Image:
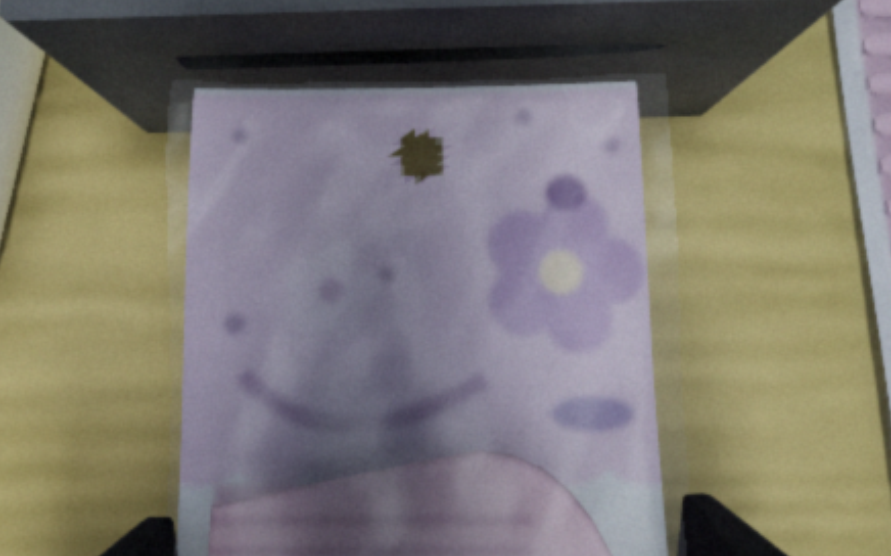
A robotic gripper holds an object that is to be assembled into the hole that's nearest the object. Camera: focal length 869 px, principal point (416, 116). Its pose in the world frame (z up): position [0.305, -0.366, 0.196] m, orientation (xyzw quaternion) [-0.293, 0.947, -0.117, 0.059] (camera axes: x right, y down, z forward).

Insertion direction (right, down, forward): [-0.03, -0.97, 0.26]
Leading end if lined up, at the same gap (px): (422, 81)
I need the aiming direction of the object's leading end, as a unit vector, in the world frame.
[0.59, -0.81, 0.04]
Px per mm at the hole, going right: 7.4
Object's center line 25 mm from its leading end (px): (424, 268)
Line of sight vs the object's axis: 74°
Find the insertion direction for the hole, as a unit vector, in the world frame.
[0.59, -0.80, 0.00]
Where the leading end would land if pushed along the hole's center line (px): (418, 50)
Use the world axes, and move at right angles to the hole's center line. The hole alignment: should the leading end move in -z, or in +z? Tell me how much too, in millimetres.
2.6 mm -z
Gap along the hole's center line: 3.6 mm
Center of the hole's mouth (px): (422, 56)
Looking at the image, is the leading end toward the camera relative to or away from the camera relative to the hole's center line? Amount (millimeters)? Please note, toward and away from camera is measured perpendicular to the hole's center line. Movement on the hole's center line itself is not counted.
2.6 mm toward
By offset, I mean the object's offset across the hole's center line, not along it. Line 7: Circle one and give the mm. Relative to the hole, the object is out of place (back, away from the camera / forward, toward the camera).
Forward, toward the camera, 2.6 mm
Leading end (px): (419, 75)
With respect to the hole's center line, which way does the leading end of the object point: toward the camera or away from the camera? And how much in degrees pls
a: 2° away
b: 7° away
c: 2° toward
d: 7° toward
c
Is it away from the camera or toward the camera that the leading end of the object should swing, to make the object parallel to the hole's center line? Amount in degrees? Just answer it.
2° away
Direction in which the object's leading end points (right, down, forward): [-0.03, -0.97, 0.22]
